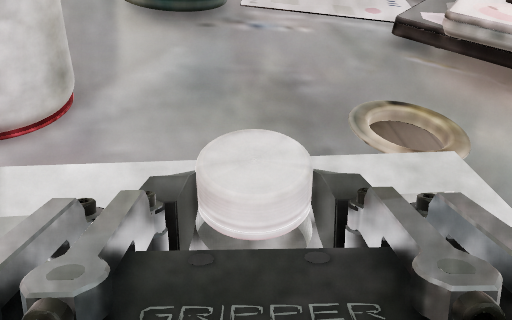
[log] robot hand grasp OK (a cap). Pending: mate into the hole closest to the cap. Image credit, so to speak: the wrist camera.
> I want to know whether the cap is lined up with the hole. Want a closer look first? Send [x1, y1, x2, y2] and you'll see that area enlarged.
[120, 70, 370, 320]
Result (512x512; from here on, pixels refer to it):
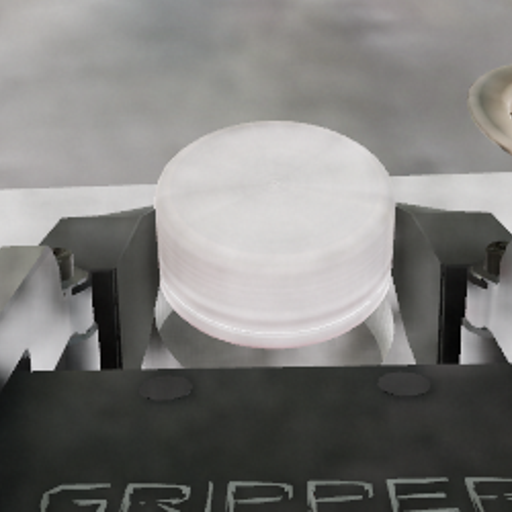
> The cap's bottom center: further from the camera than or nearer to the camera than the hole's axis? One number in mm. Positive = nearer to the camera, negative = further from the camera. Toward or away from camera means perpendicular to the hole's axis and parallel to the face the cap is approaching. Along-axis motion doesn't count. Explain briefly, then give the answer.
Bottom at (274, 262), hole at (275, 310)
Gap along the axis ≈ 6.5 mm
Pushed straight in, it lands at (271, 288)
Its miss has a component of 21.0 px further from the camera
Scale that way ≈ 3.63 px/mm
Offset = 21.0 / 3.63 = 5.8 mm
Answer: -5.8
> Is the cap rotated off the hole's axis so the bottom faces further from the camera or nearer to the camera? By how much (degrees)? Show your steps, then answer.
If it were straight, the cap would be seen about 50° from end-on
It's seen about 47° from end-on
Its top leans 50 - 47 = 3° nearer to the camera, so its bottom points further from the camera
Answer: further, 3°
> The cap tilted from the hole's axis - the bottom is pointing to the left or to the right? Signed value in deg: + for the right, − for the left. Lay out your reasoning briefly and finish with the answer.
Bottom at (274, 262)
10 mm back along its center line: (274, 221)
If it were straight, that would be at (280, 219)
The difference has a component of 4.9 px to the left
At about 5.64 px/mm, that's 4.9 / 5.64 = 0.9 mm
Its top leans asin(0.9 / 10) = 5° that way, so its bottom points to the right
Answer: 5
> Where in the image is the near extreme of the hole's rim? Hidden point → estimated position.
(264, 401)
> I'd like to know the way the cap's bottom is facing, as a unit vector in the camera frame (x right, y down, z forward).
[0.00, 0.78, 0.62]
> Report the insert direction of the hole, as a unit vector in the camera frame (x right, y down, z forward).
[-0.10, 0.82, 0.57]
